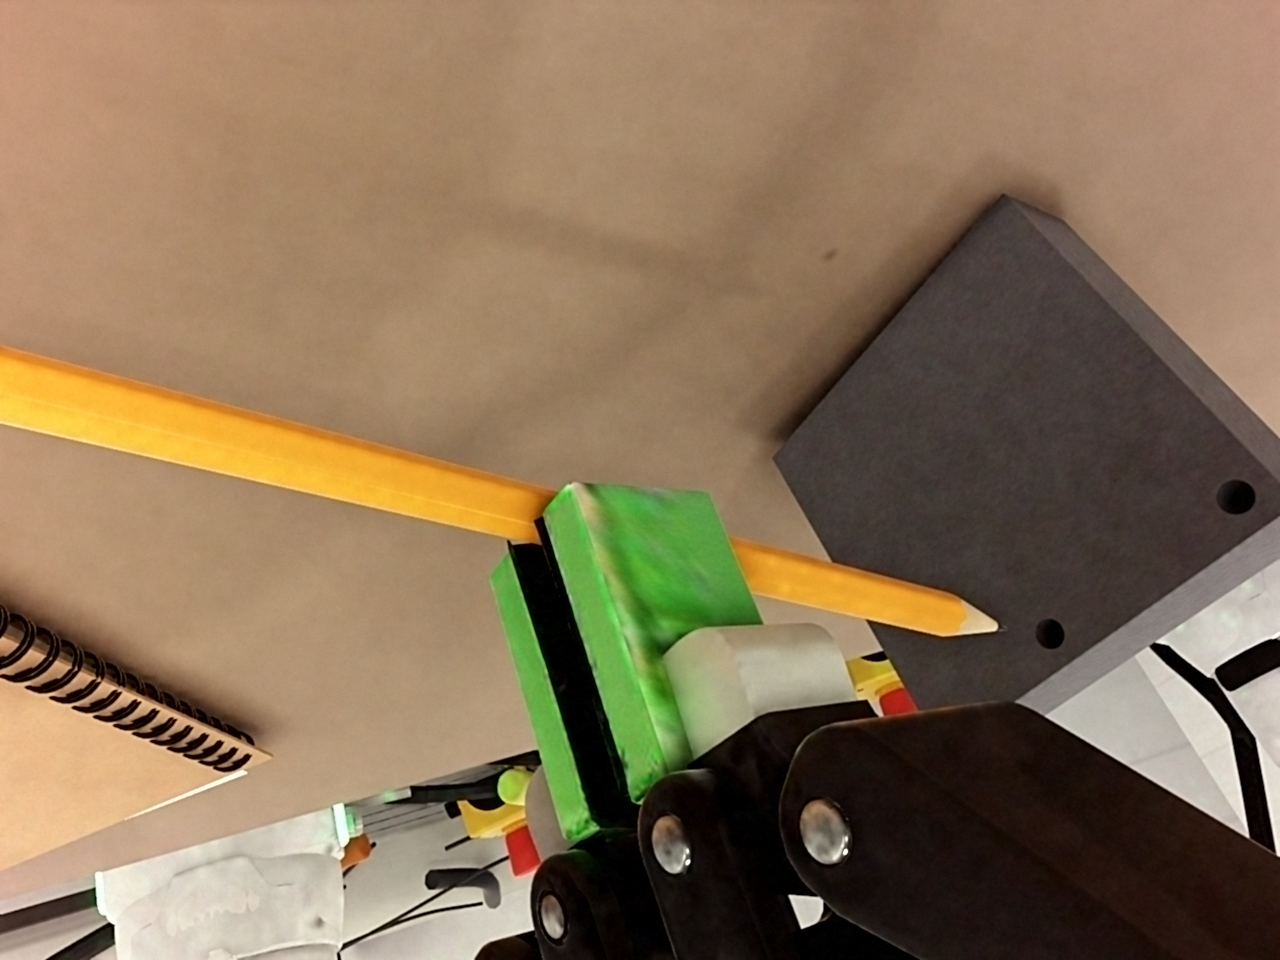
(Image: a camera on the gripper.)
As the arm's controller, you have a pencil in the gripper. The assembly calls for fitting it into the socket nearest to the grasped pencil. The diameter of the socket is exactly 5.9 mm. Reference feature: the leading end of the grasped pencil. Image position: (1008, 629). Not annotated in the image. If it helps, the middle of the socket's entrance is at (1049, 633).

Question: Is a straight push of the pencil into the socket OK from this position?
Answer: Not yet. Tilt the pencil's rear end 11 deg toward the bottom of the picture and 5 deg toward the viewer, pivoting on its leading end. Move the pencil 1.3 mm toward the bottom of the picture and 4.1 mm away from the viewer. Then guide it straight in.
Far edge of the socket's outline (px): (1035, 634)
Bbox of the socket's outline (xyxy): [1035, 618, 1064, 649]
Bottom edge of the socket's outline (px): (1051, 649)
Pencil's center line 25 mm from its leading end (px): (910, 605)
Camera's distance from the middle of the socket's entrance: 20.2 cm
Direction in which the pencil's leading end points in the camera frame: [0.84, 0.24, 0.49]
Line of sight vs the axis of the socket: 29 deg
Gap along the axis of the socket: 21.1 mm
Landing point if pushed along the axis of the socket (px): (1068, 626)
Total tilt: 12 deg
